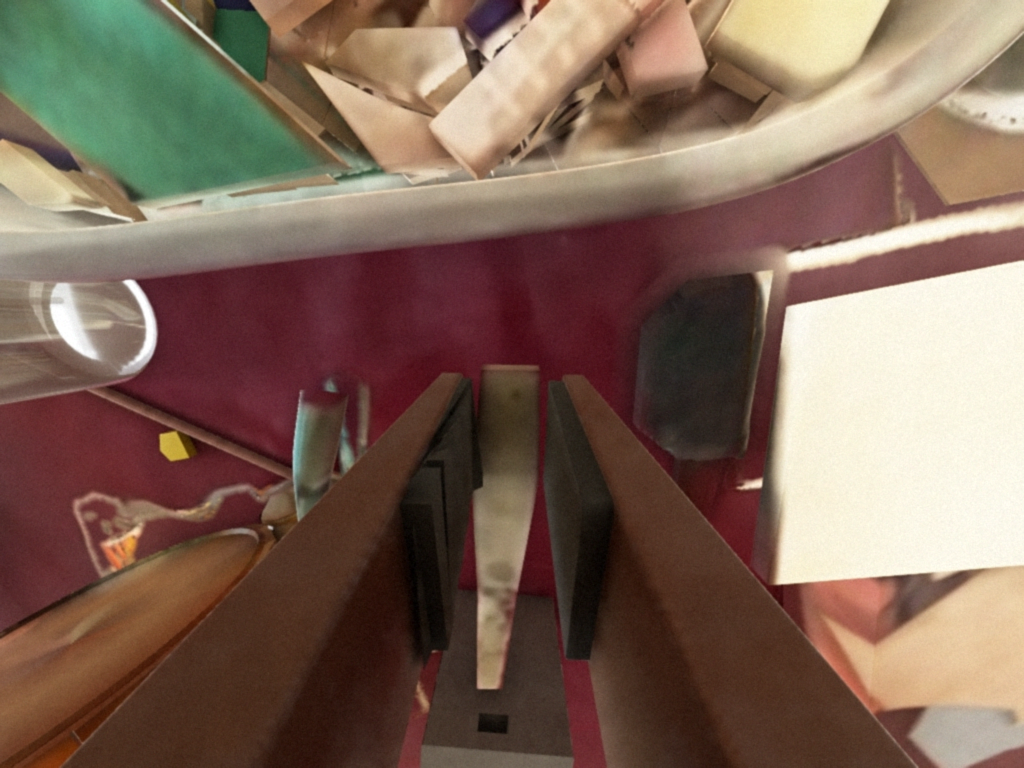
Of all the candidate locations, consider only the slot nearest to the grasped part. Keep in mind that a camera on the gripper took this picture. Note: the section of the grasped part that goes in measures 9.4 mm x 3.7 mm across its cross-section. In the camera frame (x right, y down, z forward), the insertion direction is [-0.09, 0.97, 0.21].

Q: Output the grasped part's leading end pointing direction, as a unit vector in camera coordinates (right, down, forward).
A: [-0.06, 0.94, 0.35]

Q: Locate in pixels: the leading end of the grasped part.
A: (489, 682)

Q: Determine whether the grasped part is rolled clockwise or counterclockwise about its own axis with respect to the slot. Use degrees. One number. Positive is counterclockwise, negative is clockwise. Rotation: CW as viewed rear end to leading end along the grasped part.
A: +2

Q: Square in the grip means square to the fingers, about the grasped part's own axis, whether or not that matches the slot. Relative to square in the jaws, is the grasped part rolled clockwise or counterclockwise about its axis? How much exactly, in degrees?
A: 1° counterclockwise

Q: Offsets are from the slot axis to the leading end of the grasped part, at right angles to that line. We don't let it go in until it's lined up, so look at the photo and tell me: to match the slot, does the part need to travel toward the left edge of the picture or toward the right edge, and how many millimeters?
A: Toward the right edge, 3 mm

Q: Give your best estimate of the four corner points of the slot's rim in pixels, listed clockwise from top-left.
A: (479, 712), (508, 715), (508, 734), (477, 731)

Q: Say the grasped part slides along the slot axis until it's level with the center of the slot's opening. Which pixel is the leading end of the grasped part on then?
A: (486, 712)

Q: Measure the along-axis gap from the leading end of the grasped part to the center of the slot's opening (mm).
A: 14

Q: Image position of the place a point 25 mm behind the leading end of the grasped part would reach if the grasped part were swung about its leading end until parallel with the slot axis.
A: (495, 624)

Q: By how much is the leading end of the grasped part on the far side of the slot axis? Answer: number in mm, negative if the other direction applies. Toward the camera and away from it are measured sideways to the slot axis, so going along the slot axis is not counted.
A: +3

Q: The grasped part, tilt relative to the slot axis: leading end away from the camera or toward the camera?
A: away

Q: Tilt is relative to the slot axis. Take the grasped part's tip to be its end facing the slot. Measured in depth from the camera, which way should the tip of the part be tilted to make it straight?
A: Toward the camera

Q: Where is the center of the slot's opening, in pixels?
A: (493, 723)
